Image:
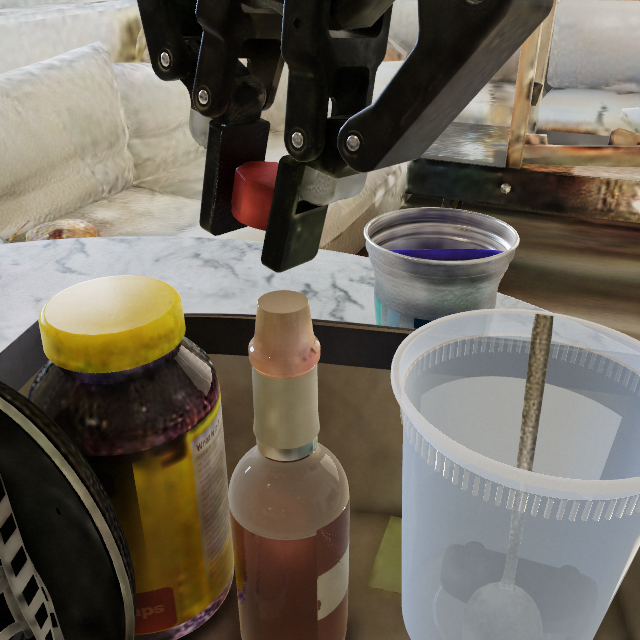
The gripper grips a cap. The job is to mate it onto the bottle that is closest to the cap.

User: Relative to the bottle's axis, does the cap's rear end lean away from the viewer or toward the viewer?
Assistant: Toward
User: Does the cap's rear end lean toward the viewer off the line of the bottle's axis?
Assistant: Yes
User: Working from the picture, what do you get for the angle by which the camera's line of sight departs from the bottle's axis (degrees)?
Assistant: 62.7°
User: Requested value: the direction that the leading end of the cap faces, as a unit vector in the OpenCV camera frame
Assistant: [-0.19, 0.83, 0.52]
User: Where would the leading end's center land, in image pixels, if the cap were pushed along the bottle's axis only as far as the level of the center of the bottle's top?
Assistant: (271,297)
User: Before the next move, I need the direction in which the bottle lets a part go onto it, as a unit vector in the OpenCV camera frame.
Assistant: [0.00, 0.88, 0.48]
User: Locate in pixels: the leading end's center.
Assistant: (268,215)
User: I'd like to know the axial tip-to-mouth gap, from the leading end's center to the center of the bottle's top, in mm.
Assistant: 30.5 mm
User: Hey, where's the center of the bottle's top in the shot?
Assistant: (282,301)
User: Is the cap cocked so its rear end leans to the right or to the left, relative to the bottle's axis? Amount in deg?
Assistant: Right, 10.7°
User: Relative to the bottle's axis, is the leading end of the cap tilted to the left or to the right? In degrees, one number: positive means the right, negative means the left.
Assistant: -10.7
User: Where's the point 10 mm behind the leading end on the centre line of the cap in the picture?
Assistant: (272,187)
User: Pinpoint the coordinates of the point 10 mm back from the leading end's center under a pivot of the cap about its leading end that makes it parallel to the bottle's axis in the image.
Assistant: (267,186)
